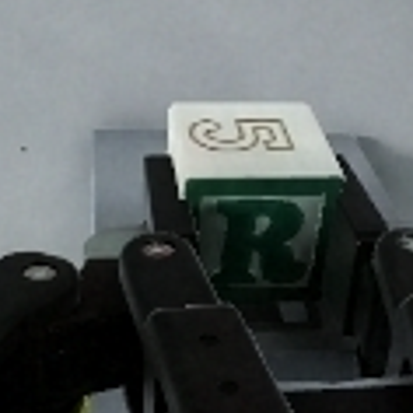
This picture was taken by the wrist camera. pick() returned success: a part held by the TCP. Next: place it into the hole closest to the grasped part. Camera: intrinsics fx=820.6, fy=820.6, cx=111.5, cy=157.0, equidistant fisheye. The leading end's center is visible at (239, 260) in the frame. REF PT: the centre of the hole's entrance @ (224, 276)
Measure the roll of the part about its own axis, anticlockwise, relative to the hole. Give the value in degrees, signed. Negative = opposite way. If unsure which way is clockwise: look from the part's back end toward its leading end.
+0.1

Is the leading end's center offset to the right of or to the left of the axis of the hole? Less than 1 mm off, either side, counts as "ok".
right

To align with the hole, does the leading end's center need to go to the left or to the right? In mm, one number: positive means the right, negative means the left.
-2.8

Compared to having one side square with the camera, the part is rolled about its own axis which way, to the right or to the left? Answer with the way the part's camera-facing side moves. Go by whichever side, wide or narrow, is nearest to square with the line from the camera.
right

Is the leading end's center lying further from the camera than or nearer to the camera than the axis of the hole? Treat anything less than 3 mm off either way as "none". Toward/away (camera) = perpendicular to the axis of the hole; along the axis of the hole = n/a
none

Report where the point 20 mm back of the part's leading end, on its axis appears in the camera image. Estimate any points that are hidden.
(247, 180)

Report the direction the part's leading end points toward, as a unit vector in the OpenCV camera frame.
[0.00, 0.87, 0.50]

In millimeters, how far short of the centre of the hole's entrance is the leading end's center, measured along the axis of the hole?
3.4 mm

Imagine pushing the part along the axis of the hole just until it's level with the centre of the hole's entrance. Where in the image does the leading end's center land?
(237, 273)

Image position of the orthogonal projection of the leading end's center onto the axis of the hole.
(225, 263)
